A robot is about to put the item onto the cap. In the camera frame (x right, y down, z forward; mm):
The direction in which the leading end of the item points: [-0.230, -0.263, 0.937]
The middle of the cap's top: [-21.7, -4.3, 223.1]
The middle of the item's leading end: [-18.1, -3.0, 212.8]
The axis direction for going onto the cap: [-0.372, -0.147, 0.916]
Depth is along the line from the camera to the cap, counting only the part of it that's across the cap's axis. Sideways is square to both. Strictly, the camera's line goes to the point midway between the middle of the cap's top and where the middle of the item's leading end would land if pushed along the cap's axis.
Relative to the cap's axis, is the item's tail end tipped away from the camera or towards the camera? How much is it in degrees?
Towards, 5°
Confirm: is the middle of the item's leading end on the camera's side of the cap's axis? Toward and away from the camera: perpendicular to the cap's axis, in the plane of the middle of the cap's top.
Yes
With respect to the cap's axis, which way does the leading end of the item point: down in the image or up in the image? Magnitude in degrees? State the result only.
Up, 9°
